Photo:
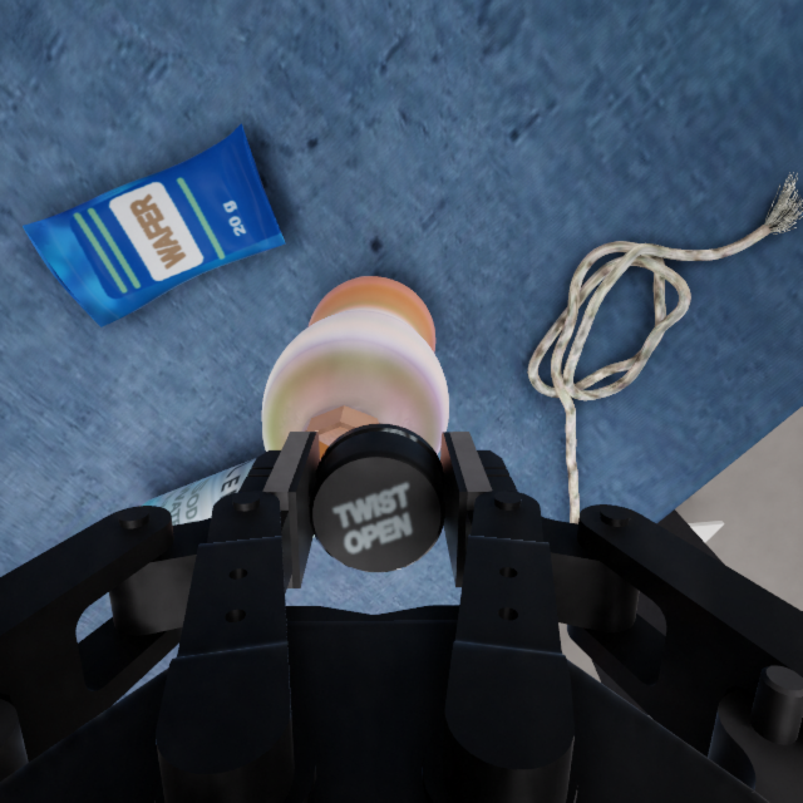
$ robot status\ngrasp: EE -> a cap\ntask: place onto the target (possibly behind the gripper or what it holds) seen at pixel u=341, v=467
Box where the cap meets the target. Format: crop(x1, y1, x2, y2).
crop(250, 310, 570, 630)
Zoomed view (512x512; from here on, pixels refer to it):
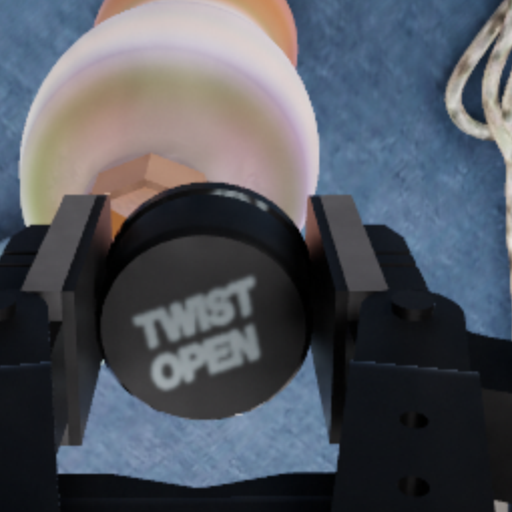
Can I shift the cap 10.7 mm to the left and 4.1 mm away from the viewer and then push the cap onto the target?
Yes. It's already straight, so go ahead.
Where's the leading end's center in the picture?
(208, 279)
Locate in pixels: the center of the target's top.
(146, 252)
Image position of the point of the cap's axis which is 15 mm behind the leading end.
(207, 324)
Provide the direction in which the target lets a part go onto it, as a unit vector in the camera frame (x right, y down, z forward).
[-0.01, -0.32, 0.95]
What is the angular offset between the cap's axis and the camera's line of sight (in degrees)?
25°
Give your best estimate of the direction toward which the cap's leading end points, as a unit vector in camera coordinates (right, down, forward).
[-0.02, -0.30, 0.95]
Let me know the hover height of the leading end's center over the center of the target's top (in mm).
16.2 mm
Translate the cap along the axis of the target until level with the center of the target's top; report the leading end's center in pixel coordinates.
(210, 237)
